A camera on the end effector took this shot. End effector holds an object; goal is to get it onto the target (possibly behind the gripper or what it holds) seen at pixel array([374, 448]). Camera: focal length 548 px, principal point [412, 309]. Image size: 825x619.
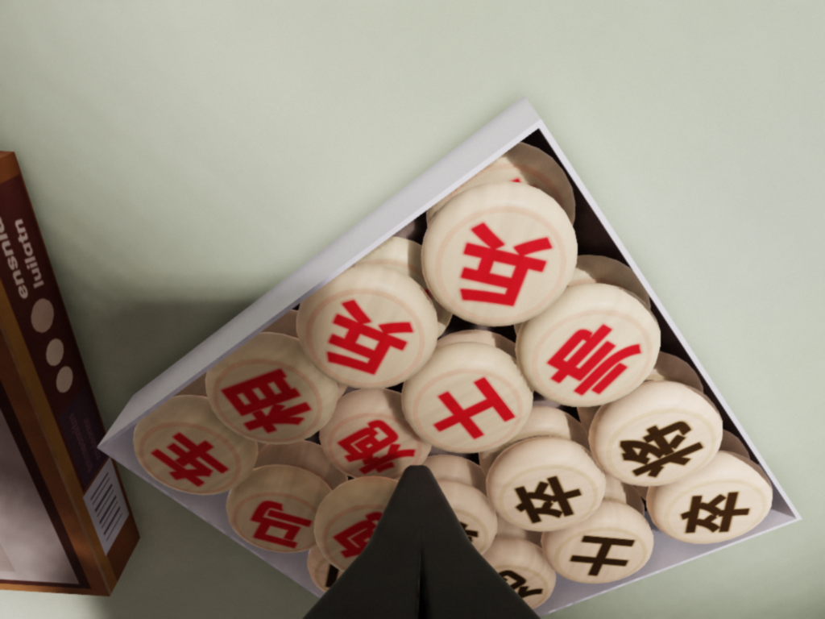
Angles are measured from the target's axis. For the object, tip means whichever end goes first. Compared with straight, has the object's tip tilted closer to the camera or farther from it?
Farther from the camera.
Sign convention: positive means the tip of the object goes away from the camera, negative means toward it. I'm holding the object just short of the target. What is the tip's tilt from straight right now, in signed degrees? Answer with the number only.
7
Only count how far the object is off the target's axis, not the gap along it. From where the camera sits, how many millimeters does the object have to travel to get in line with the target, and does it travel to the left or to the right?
2 mm, to the left
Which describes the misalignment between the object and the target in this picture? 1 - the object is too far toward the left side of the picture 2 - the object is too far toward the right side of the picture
2
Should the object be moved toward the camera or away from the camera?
toward the camera
